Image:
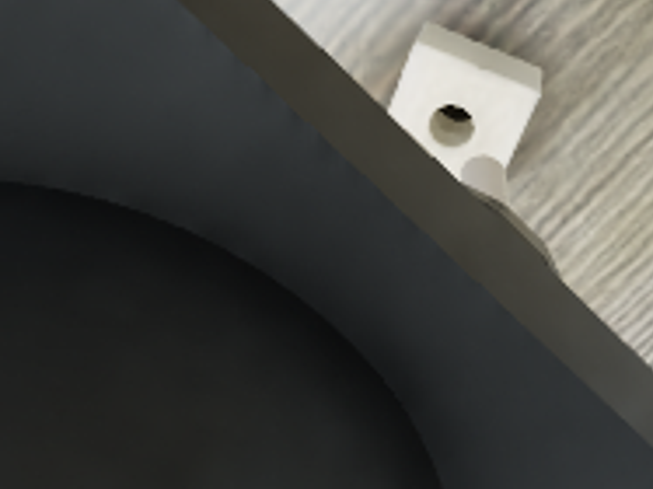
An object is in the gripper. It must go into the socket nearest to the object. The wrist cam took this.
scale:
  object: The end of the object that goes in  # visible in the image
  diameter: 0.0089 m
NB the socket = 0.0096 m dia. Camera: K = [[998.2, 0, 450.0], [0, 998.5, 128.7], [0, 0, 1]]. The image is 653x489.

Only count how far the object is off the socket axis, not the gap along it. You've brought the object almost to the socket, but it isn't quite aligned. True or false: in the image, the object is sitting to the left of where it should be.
False
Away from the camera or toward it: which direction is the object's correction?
Away from the camera.
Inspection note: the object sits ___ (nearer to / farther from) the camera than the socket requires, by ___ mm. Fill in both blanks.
Nearer to, 3 mm
